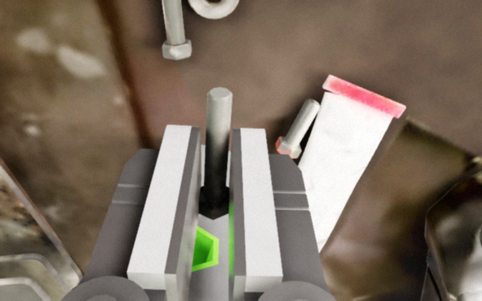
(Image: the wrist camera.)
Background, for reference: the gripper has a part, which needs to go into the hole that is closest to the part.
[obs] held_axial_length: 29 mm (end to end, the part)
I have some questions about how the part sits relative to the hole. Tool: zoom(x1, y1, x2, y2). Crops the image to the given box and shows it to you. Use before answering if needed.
zoom(100, 40, 350, 290)
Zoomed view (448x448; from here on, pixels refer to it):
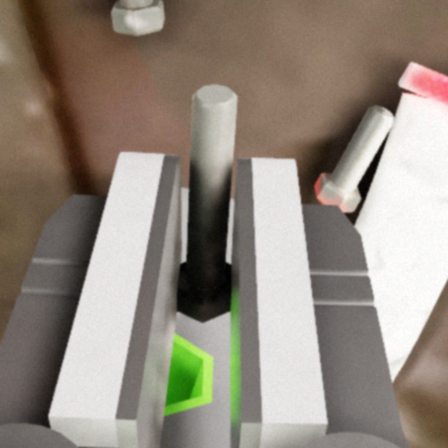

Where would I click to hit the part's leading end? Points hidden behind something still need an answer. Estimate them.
(203, 301)

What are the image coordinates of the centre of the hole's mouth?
(163, 370)

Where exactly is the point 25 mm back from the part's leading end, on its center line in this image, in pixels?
(210, 132)

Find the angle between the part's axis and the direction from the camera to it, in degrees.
48°

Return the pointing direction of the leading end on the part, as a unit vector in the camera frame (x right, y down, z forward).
[-0.07, 0.84, 0.55]

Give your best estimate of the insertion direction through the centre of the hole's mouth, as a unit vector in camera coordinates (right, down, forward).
[-0.28, 0.80, 0.54]

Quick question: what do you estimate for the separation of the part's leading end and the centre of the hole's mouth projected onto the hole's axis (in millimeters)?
14.5 mm

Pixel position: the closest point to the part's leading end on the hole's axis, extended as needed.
(187, 297)

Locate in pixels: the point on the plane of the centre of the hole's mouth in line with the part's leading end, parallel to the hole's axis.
(179, 373)

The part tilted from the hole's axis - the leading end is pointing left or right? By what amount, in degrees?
Right, 13°

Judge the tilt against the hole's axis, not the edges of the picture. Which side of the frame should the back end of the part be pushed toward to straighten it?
Right
